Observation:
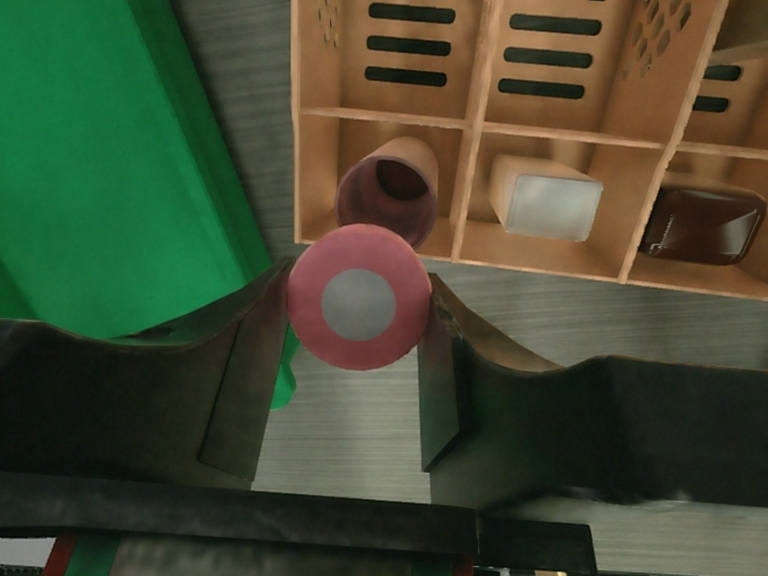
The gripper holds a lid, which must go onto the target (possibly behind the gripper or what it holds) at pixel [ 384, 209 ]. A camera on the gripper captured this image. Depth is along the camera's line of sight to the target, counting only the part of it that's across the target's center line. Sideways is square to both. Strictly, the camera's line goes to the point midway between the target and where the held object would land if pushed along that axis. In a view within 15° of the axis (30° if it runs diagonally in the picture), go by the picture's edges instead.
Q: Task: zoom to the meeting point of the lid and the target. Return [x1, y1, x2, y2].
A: [190, 120, 480, 410]
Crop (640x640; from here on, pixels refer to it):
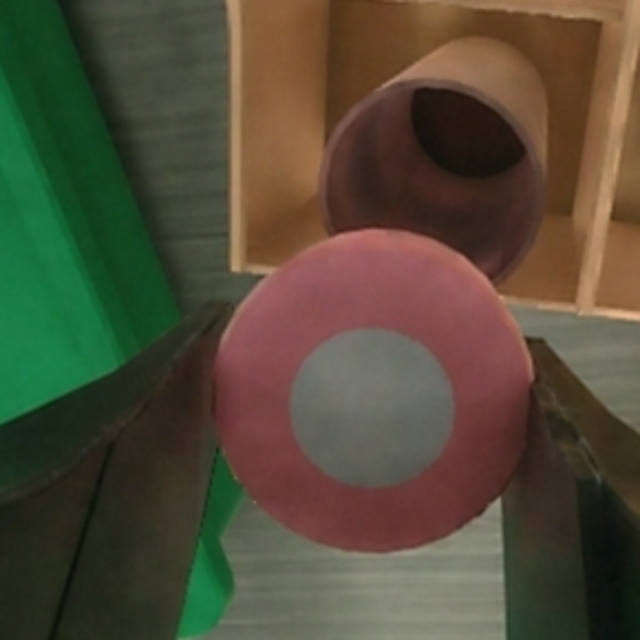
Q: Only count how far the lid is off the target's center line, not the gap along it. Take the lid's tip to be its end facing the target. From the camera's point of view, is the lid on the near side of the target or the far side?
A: The far side.
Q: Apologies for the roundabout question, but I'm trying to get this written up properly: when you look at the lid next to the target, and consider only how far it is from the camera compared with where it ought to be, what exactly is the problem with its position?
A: It's too far from the camera
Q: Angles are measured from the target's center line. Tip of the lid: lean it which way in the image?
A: Right
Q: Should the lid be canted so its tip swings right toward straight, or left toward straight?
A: Right
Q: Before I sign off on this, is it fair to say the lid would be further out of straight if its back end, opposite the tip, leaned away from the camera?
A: No
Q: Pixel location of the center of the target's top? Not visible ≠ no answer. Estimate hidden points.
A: [429, 197]
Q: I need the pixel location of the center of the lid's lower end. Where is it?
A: [380, 369]
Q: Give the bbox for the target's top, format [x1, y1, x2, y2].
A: [318, 78, 545, 304]
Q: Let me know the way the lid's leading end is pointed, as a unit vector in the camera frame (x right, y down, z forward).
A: [-0.01, -0.21, 0.98]
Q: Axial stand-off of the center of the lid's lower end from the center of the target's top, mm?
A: Can't tell exactly when looking along the axis: probably 22 to 39 mm. A side view would settle it.
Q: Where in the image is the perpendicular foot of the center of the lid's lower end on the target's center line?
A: [404, 243]
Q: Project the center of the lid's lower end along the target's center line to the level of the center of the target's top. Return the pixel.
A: [408, 305]
